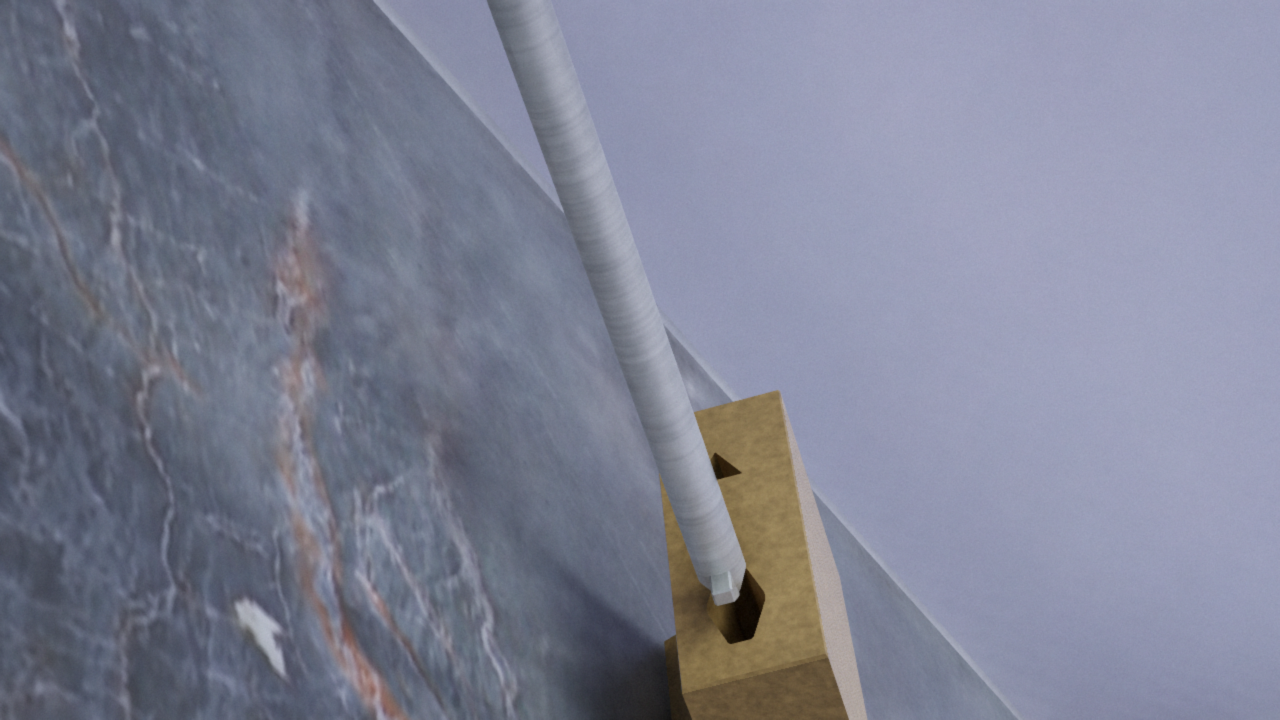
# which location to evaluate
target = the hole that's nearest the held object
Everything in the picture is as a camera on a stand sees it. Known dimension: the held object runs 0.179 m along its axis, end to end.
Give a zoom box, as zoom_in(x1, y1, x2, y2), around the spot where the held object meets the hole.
zoom_in(500, 260, 960, 720)
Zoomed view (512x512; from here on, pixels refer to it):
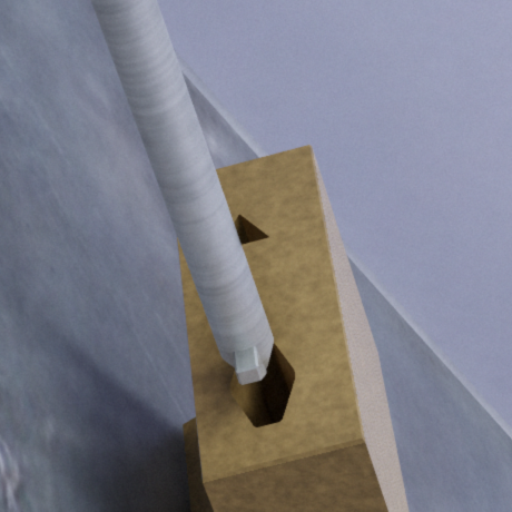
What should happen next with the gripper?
It's lined up and straight, so slide it straight in.
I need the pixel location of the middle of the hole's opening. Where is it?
[262, 381]
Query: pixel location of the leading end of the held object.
[254, 367]
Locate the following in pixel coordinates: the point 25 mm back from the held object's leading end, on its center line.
[202, 221]
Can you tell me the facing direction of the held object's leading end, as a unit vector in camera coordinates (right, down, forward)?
[0.27, 0.76, 0.58]
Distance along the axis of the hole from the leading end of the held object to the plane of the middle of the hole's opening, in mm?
2.5 mm
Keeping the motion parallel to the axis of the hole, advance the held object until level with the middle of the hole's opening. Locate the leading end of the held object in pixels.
[259, 381]
